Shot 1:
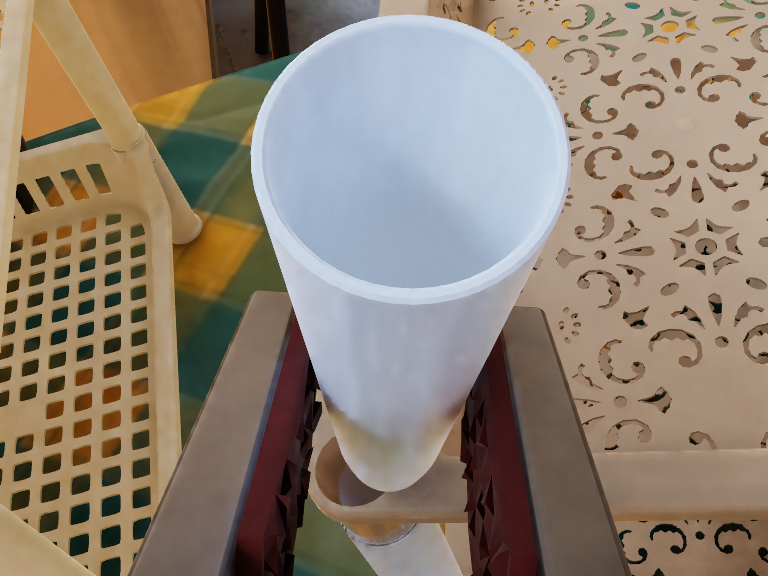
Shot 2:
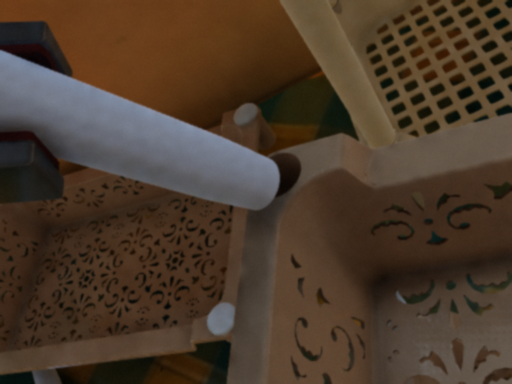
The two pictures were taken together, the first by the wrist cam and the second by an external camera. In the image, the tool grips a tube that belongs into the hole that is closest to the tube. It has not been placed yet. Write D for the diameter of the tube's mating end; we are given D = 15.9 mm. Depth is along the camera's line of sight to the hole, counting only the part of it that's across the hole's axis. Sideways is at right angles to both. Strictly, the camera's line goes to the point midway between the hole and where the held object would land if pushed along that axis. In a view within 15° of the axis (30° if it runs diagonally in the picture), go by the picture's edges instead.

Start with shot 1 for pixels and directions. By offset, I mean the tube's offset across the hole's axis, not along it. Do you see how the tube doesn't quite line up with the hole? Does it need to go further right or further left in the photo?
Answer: It needs to go further left.
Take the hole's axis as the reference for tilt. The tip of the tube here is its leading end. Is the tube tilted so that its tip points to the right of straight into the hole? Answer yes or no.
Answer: no
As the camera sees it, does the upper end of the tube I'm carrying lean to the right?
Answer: Yes
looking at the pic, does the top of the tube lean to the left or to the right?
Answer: right
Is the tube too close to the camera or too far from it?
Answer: Too close
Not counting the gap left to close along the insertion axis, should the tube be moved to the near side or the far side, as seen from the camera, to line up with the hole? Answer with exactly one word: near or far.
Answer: far
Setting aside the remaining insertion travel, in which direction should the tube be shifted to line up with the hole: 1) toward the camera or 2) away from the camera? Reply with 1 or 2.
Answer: 2
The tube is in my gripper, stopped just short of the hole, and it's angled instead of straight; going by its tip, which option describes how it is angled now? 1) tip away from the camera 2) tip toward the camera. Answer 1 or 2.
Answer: 1
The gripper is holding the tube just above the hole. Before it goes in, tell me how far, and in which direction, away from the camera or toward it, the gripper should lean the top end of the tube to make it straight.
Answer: 22 degrees, away from the camera
